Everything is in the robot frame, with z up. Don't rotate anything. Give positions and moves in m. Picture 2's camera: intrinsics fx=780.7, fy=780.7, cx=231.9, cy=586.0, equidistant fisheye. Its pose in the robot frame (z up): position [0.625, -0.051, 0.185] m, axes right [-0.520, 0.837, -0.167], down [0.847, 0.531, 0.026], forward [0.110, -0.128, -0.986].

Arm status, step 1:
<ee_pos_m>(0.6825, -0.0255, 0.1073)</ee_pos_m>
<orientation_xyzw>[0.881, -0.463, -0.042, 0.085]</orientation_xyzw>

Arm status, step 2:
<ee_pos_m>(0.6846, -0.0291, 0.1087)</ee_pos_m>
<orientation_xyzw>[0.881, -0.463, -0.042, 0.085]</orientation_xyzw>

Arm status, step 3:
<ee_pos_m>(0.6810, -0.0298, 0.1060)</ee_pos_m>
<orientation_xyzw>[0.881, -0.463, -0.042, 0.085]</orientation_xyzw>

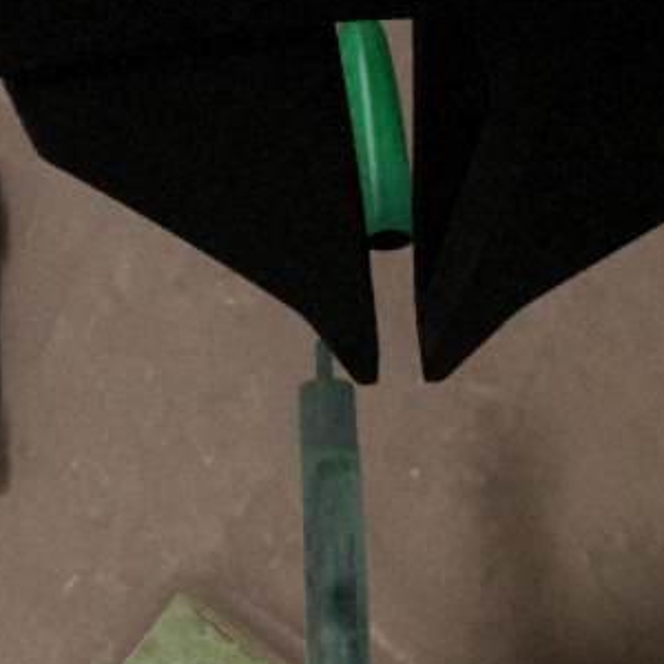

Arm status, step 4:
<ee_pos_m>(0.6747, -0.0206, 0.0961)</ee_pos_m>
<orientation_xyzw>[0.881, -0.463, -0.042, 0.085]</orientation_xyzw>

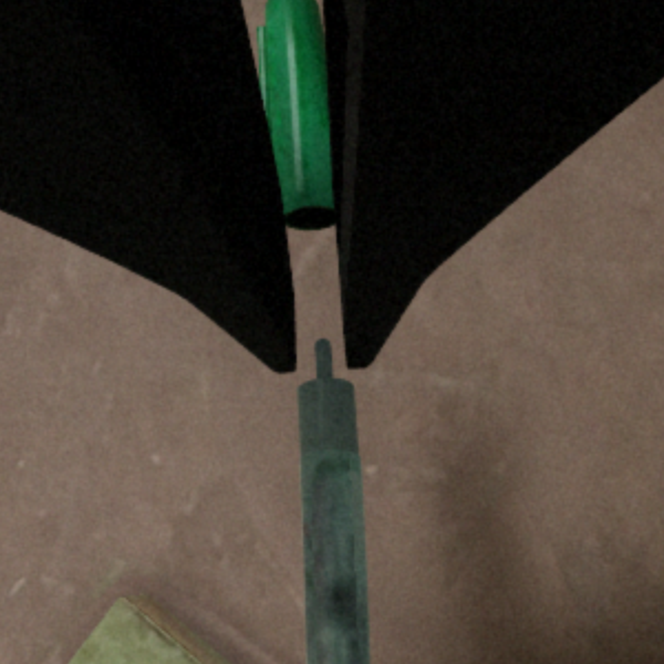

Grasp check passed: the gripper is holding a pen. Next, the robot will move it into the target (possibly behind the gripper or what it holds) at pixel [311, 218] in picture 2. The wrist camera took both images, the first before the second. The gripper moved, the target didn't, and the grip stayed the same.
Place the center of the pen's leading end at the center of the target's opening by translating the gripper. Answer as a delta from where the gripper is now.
(-0.0171, -0.0123, -0.0075)
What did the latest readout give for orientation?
[0.881, -0.463, -0.042, 0.085]
